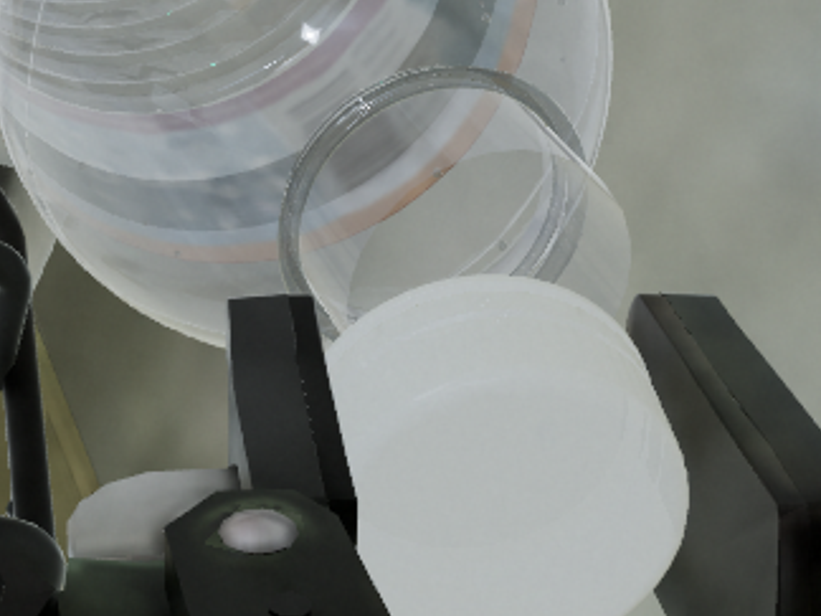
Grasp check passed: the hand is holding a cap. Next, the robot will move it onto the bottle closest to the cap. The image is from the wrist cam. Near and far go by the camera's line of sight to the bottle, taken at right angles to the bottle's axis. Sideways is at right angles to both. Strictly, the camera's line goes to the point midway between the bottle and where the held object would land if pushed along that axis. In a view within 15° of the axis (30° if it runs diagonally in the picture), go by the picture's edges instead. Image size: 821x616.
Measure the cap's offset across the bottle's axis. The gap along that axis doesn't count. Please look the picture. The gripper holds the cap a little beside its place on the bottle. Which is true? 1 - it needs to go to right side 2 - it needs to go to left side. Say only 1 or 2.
1

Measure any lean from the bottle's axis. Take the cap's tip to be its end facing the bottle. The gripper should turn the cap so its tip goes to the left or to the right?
So the tip goes to the left.

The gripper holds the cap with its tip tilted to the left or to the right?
The tip is tilted to the right.

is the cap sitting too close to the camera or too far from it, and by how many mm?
too far from the camera, 6 mm
